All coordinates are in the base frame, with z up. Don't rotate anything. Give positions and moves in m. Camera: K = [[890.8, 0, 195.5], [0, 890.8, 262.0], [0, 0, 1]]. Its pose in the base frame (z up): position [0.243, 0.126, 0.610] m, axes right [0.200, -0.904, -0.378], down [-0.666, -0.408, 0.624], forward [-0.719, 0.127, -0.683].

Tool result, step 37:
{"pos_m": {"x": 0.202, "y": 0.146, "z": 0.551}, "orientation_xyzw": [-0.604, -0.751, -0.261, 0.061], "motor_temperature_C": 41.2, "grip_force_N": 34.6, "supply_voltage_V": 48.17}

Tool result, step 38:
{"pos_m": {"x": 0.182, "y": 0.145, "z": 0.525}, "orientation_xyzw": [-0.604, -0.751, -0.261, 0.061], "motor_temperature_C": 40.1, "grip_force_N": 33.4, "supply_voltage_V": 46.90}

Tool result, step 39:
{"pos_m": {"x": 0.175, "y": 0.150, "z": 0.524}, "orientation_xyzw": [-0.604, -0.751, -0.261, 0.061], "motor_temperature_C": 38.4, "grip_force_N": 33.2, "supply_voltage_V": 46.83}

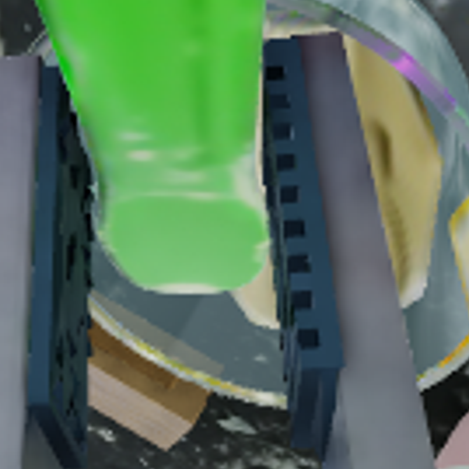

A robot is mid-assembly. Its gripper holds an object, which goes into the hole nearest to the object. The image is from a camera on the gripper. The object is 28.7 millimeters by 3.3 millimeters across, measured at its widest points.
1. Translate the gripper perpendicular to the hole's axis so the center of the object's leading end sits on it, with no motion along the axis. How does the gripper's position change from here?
{"x": -0.001, "y": 0.009, "z": 0.006}
